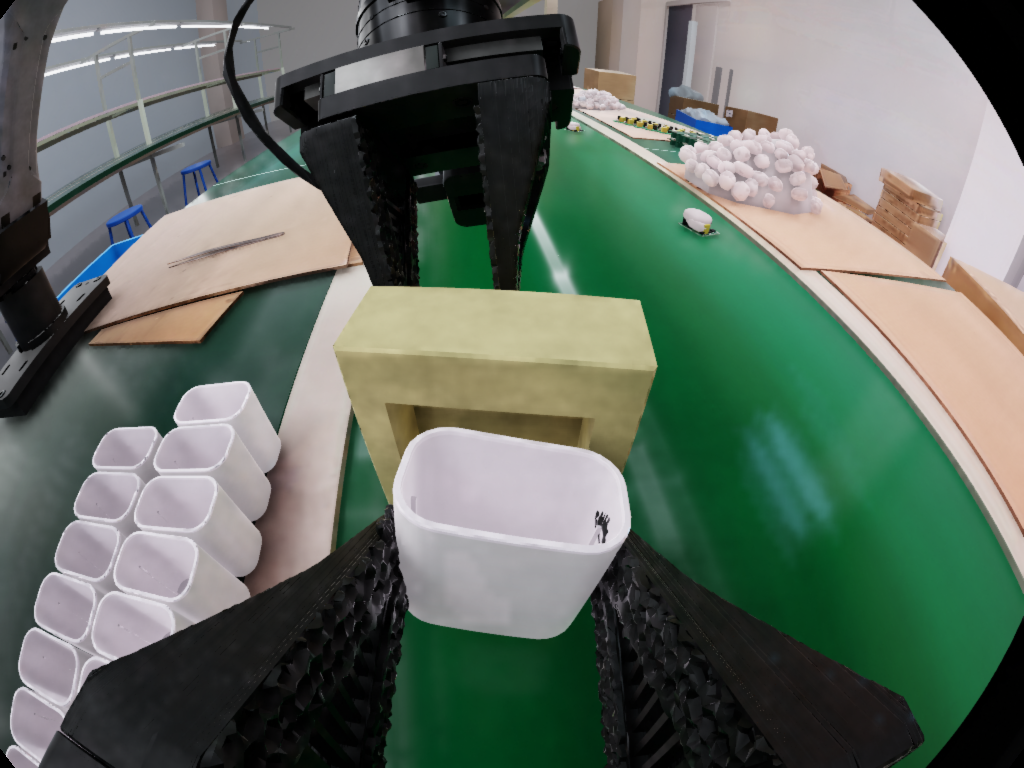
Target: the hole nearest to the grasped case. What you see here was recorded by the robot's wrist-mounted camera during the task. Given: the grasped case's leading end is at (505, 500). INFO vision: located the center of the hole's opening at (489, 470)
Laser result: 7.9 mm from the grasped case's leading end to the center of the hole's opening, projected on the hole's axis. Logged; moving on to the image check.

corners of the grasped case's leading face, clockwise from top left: (436, 422), (602, 450), (557, 556), (430, 536)
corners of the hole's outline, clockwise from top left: (384, 402), (595, 418), (571, 519), (414, 505)
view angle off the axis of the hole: 55.0°
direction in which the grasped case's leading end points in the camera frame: [0.07, -0.56, 0.83]
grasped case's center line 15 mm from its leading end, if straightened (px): (499, 556)
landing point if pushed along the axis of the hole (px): (508, 474)
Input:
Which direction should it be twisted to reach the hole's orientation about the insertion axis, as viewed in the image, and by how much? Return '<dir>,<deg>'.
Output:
counterclockwise,7.7
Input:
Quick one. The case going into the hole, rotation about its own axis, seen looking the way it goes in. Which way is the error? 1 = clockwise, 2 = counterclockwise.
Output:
1
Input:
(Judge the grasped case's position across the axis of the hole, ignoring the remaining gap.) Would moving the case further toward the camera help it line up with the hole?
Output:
Yes
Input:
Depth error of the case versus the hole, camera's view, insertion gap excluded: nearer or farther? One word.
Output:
farther
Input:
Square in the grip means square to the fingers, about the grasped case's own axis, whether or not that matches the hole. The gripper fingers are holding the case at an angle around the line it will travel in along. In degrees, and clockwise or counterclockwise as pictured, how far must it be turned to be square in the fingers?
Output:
7.0 degrees, counterclockwise
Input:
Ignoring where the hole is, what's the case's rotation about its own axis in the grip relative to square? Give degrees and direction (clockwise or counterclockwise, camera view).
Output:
7.0° clockwise
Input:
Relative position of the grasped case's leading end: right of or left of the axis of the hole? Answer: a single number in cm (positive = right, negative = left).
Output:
0.5
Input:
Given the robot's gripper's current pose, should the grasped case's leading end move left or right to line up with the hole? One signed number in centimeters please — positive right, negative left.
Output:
-0.5
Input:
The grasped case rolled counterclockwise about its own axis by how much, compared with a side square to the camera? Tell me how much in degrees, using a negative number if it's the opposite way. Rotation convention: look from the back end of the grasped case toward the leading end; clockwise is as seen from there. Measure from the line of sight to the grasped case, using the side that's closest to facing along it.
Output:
-4.5
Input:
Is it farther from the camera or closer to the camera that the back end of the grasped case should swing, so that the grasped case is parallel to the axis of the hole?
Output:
farther
